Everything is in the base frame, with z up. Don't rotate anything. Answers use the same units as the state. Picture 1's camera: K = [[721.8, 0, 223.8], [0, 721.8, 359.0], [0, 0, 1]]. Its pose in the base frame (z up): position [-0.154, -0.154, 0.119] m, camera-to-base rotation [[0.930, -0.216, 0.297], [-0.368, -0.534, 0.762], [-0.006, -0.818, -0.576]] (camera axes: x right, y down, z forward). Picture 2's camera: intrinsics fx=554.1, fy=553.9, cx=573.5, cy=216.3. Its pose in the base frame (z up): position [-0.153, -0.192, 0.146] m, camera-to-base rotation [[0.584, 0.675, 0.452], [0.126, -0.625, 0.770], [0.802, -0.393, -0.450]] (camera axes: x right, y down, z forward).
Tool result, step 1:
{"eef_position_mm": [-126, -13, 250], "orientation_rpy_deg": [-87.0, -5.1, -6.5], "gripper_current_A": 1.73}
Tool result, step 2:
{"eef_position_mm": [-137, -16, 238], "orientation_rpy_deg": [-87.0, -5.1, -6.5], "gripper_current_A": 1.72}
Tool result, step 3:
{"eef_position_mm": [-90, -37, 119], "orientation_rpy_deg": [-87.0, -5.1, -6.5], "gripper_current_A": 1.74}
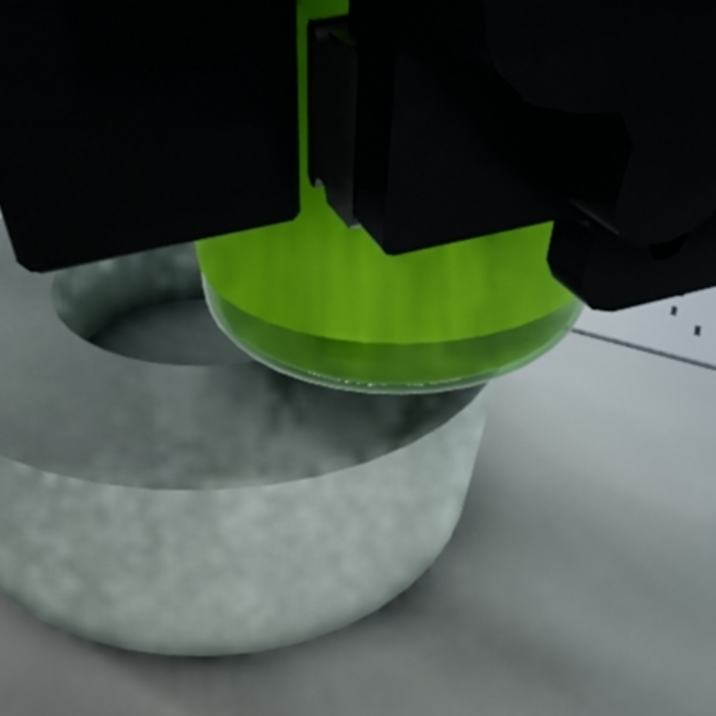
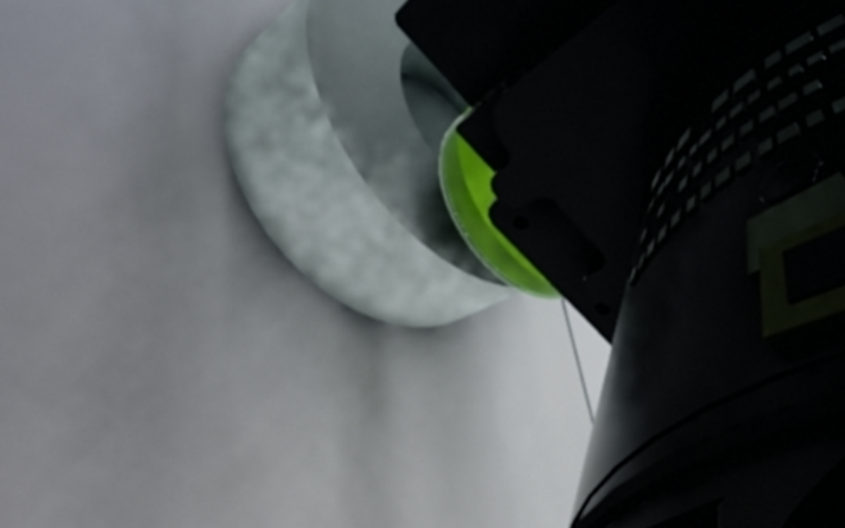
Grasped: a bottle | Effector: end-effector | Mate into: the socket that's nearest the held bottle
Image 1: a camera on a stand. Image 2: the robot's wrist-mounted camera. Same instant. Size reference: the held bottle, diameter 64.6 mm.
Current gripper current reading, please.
1.74 A
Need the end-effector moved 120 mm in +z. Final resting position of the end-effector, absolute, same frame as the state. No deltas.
[-90, -37, 239]
